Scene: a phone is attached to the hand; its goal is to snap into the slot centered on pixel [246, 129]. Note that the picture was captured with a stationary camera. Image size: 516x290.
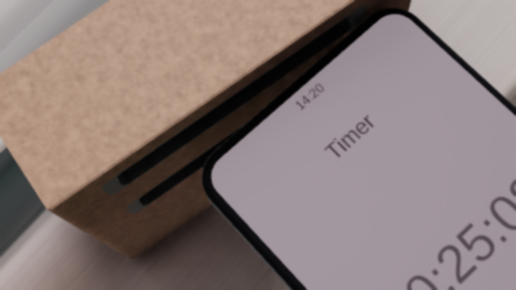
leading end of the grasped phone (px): (293, 86)
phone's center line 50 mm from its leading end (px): (430, 223)
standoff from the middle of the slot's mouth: 4.8 mm
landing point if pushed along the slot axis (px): (282, 73)
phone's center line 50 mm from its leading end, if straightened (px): (411, 239)
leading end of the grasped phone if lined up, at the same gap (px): (256, 142)

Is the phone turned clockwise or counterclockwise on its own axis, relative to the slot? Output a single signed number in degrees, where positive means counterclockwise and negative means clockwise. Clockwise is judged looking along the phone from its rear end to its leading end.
-2

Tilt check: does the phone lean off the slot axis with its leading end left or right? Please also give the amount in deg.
left, 7°

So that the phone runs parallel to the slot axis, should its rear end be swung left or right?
left

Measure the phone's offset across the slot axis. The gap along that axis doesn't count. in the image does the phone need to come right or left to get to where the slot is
left

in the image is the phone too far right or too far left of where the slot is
too far right

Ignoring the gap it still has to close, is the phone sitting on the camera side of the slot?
Yes
